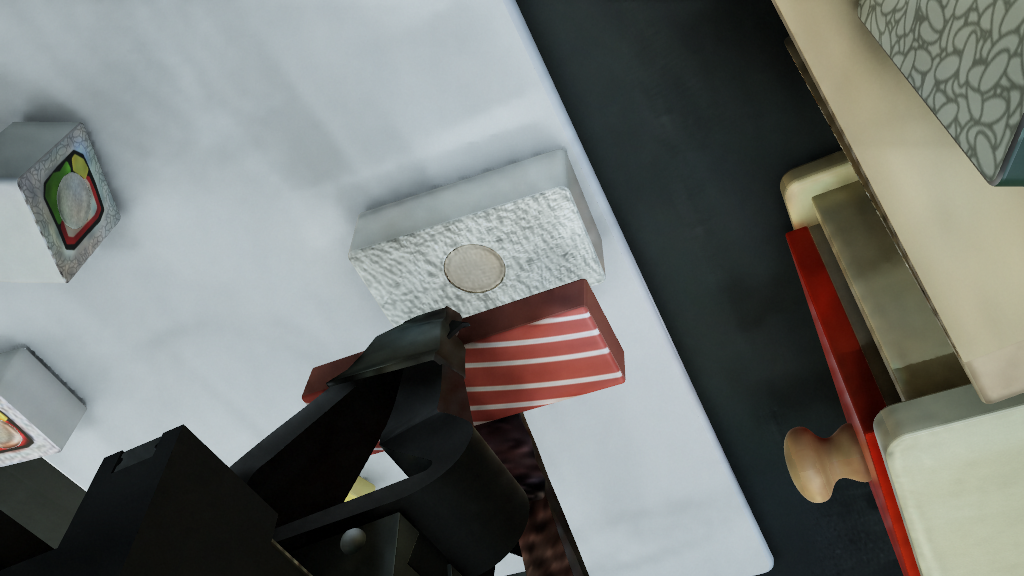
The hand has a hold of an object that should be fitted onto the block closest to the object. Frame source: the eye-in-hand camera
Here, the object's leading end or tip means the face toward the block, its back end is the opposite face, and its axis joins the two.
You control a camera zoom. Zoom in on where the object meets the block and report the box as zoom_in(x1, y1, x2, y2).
zoom_in(260, 30, 760, 530)
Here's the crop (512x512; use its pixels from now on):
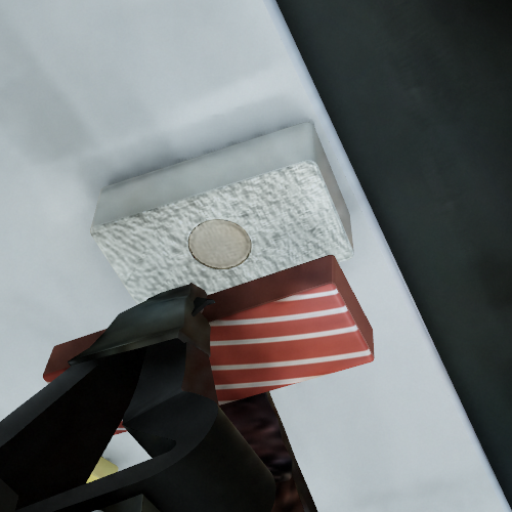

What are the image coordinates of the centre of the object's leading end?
(208, 337)

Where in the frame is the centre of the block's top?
(222, 244)

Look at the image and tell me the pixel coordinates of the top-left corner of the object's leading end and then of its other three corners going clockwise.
(50, 345), (333, 251), (374, 329), (105, 409)

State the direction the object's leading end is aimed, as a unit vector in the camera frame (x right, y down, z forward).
[0.06, -0.62, 0.78]

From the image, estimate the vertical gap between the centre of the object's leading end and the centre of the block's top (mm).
49.7

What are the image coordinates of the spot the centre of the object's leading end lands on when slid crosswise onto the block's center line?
(207, 366)

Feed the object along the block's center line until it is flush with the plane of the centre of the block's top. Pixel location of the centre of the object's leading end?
(223, 217)

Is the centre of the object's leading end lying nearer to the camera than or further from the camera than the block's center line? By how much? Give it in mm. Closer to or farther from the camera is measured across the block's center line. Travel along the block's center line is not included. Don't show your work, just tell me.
10.1 mm nearer

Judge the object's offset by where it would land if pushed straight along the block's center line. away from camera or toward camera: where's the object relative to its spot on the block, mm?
toward camera, 10.1 mm

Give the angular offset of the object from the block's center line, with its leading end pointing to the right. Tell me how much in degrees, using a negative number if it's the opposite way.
1

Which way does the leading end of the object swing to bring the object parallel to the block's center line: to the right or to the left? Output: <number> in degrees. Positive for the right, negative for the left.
-1

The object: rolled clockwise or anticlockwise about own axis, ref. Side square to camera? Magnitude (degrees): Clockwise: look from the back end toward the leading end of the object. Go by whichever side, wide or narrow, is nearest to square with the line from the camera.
35° anticlockwise

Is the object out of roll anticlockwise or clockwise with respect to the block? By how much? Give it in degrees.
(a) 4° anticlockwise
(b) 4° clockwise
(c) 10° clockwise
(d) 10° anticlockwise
a
